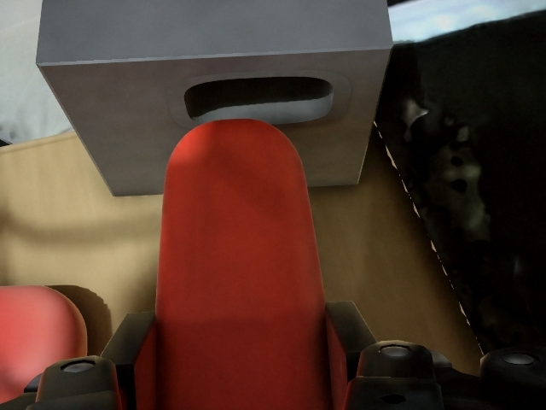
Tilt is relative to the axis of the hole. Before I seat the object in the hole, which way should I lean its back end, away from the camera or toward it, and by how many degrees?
Toward the camera, by 5 degrees.
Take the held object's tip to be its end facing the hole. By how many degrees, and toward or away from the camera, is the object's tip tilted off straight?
5 degrees, toward the camera.
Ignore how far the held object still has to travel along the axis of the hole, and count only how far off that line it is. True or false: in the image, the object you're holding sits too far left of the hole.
True
